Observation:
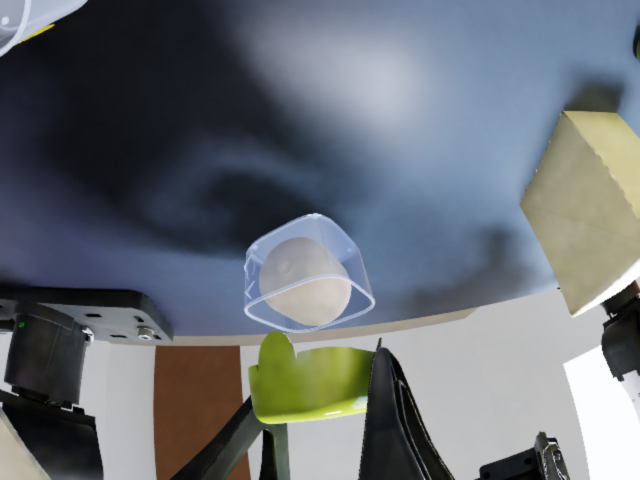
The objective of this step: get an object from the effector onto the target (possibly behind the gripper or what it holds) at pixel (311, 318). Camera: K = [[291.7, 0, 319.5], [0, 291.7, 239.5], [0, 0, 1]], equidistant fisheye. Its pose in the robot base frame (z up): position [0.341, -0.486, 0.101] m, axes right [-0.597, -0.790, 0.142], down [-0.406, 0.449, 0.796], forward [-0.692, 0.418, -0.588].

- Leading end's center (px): x=314, y=341
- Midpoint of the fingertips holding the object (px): x=323, y=375
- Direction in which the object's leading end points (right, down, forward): [-0.14, -0.81, 0.58]
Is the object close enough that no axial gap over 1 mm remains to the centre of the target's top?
No
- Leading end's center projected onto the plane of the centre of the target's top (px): x=311, y=318
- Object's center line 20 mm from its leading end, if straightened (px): x=321, y=391
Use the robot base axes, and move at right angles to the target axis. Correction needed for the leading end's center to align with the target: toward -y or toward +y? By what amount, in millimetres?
0.1 mm -y
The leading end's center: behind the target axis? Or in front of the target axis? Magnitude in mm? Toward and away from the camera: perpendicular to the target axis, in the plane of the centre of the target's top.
0.1 mm in front
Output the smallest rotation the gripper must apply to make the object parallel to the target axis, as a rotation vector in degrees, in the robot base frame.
[1, 1, 0]
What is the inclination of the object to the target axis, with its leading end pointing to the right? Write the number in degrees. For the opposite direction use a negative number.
0
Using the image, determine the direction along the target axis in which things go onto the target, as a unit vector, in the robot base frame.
[0.00, 0.00, -1.00]
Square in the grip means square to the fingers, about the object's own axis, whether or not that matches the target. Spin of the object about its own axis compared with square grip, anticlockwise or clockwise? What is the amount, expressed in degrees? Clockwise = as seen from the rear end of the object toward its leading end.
7 deg anticlockwise
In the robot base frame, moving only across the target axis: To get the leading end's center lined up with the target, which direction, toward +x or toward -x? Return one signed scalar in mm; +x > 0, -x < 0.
-0.2
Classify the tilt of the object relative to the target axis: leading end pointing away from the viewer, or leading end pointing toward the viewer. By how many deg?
1 deg toward
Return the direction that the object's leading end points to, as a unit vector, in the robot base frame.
[0.01, -0.01, -1.00]
